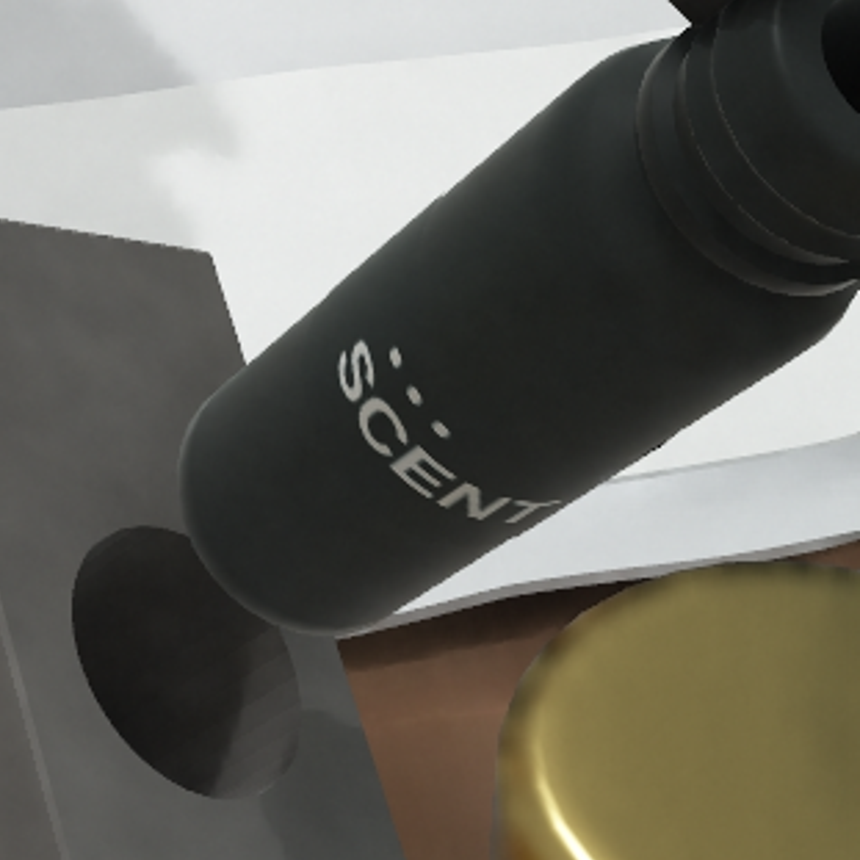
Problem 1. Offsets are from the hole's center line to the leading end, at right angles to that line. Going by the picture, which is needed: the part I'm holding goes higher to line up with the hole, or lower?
lower

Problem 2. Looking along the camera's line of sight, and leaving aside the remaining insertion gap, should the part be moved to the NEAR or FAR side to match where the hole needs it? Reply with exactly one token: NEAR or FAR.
NEAR

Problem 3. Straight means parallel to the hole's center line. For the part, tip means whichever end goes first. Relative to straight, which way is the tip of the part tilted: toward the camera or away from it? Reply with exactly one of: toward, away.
away

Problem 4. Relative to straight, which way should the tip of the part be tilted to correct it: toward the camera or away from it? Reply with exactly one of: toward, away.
toward

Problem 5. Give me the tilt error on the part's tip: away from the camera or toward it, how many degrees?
Away from the camera, 19°
